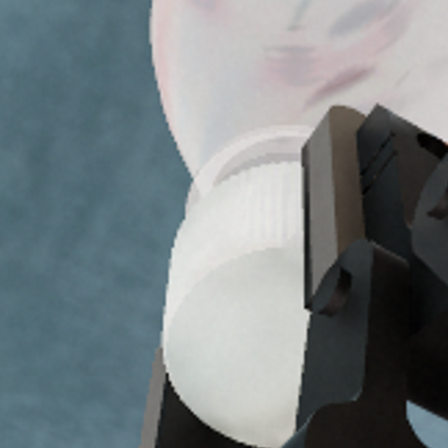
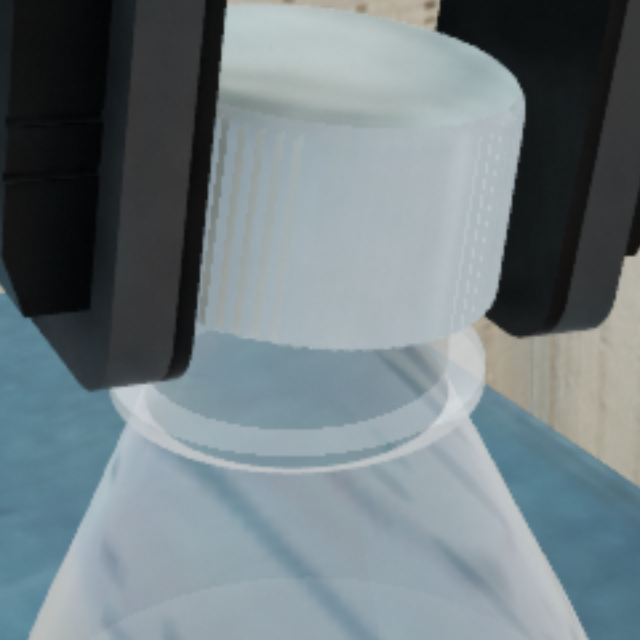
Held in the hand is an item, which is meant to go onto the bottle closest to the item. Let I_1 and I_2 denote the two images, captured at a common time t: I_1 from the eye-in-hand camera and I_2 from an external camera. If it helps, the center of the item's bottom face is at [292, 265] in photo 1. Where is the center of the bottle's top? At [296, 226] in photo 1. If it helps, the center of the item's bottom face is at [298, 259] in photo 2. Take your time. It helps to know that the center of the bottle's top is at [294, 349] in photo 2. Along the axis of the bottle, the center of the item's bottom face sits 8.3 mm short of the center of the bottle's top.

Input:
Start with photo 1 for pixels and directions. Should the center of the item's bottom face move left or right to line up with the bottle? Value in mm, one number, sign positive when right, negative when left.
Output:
-0.3
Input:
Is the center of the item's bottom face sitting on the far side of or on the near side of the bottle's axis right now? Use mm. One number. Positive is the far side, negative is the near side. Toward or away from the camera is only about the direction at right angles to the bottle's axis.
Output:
-0.5
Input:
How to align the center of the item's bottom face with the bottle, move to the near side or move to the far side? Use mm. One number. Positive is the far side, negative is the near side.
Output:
0.5
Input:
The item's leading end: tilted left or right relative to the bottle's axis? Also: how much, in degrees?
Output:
Left, 6°
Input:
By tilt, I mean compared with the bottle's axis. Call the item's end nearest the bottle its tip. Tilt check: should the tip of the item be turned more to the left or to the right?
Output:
right
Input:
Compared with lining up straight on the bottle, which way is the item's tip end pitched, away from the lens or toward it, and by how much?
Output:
Away from the lens, 6°
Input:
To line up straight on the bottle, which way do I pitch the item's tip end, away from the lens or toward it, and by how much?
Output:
Toward the lens, 6°
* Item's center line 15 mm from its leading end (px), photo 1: [292, 338]
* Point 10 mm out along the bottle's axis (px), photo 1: [288, 276]
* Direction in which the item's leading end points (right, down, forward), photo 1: [-0.03, -0.37, 0.93]
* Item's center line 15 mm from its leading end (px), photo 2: [320, 89]
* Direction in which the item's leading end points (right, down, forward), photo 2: [-0.10, 0.94, 0.34]
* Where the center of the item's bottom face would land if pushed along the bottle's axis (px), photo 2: [301, 348]
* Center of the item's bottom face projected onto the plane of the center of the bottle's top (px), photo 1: [299, 224]
